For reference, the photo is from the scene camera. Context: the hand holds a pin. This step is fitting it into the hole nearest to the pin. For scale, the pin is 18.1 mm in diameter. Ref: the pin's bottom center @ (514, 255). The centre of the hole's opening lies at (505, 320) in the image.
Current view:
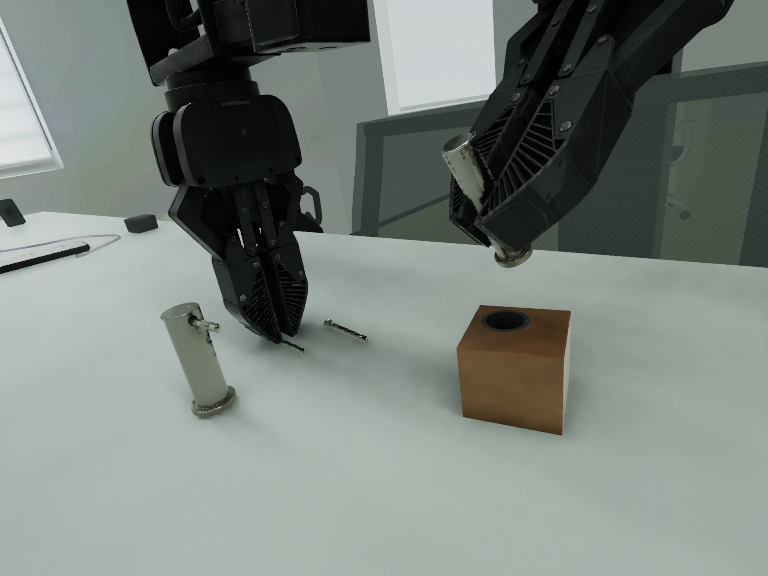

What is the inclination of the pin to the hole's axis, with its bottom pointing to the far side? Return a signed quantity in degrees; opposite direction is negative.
20

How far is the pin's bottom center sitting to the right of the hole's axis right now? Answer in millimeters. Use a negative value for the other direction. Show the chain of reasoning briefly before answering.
Bottom at (514, 255), hole at (505, 320)
Gap along the axis ≈ 35.1 mm
Pushed straight in, it lands at (516, 320)
Its miss has a component of 11.5 px right
Scale that way ≈ 2.04 px/mm
Offset = 11.5 / 2.04 = 5.6 mm
Answer: 5.6

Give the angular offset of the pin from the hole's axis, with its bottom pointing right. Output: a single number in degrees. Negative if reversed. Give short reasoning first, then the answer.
Bottom at (514, 255)
50 mm back along its center line: (470, 170)
If it were straight, that would be at (511, 146)
The difference has a component of 41.7 px left
At about 2.45 px/mm, that's 41.7 / 2.45 = 17.0 mm
Its back end leans asin(17.0 / 50) = 20° that way, so its bottom points right
Answer: 20
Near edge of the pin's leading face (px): (517, 266)
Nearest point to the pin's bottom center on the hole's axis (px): (502, 255)
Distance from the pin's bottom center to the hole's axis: 5.7 mm
